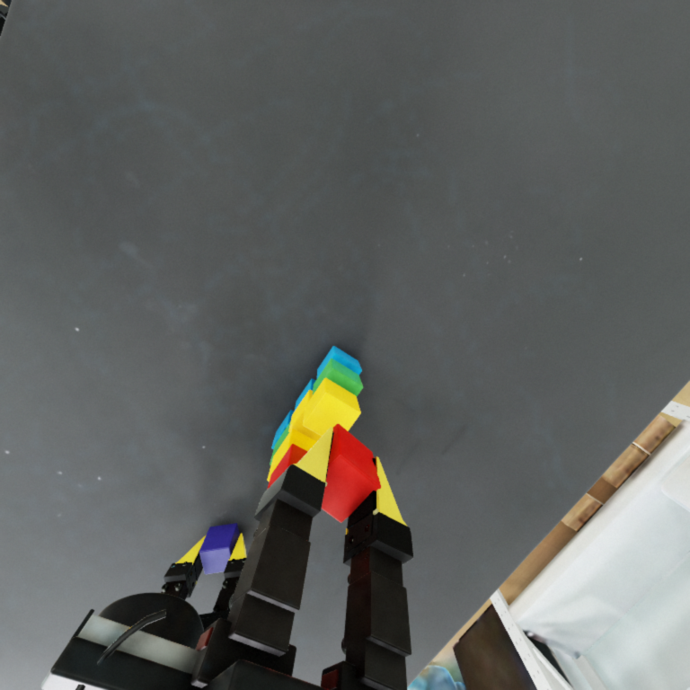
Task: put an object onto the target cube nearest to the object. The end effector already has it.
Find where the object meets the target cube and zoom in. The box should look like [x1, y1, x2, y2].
[250, 360, 420, 530]
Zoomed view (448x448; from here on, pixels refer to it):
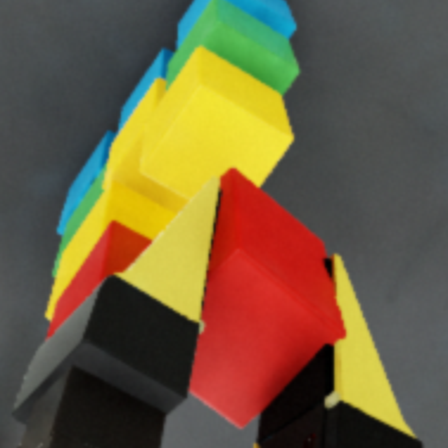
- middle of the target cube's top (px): (216, 156)
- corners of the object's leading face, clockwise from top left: (139, 250), (232, 162), (325, 241), (234, 323)
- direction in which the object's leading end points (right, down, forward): [-0.07, -0.26, 0.96]
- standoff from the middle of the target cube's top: 28.2 mm
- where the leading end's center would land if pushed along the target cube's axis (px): (227, 182)

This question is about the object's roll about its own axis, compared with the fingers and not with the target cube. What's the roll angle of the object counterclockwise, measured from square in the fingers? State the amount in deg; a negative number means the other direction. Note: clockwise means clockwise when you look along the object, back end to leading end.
-10

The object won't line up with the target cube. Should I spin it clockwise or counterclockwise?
Spin it 11° counterclockwise.

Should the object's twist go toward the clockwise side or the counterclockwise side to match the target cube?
counterclockwise

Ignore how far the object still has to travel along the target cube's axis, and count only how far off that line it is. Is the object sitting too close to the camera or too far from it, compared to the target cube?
Too far

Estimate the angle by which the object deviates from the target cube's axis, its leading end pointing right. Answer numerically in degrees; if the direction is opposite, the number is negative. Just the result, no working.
1
